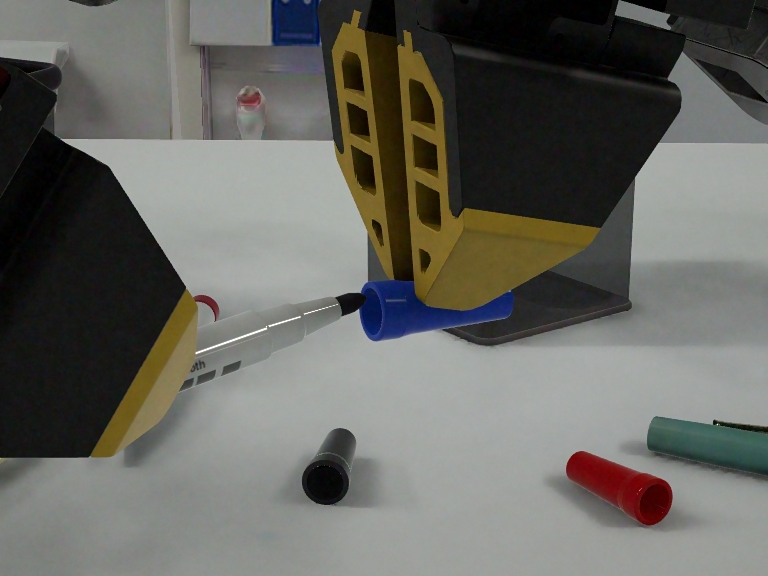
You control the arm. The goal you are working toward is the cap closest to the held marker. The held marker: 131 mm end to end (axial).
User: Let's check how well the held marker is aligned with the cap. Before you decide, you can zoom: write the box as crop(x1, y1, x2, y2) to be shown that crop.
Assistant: crop(200, 160, 420, 380)
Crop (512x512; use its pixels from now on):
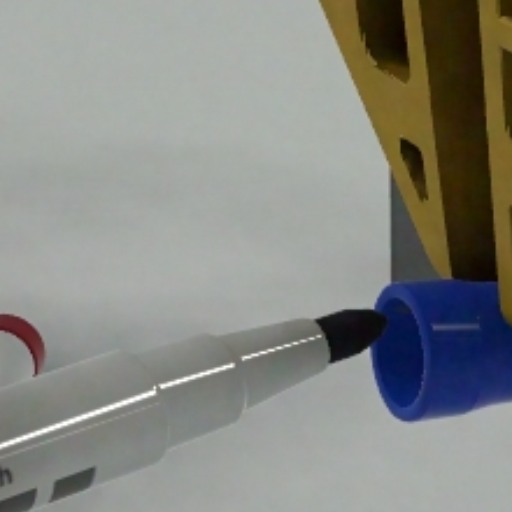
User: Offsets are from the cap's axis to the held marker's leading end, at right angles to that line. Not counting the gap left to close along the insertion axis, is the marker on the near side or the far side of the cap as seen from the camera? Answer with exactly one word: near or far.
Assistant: near
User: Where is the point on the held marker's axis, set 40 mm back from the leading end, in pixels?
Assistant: (36, 442)
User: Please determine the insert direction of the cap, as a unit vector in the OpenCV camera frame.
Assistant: [0.90, -0.09, 0.43]
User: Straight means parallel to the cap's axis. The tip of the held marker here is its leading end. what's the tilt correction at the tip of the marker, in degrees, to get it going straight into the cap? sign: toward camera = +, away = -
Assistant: +8°
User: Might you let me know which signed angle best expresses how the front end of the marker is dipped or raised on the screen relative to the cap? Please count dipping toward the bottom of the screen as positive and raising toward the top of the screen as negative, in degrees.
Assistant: -12°
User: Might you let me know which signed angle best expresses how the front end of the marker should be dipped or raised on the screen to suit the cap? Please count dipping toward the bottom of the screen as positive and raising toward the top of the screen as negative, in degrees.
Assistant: +12°
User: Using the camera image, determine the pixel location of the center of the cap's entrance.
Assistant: (398, 352)
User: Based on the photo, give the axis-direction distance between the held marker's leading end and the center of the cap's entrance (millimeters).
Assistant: 2.7 mm
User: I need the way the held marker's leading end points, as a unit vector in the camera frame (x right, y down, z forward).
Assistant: [0.79, -0.28, 0.54]
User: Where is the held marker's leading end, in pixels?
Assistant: (384, 319)
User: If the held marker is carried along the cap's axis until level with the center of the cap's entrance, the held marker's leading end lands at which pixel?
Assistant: (409, 317)
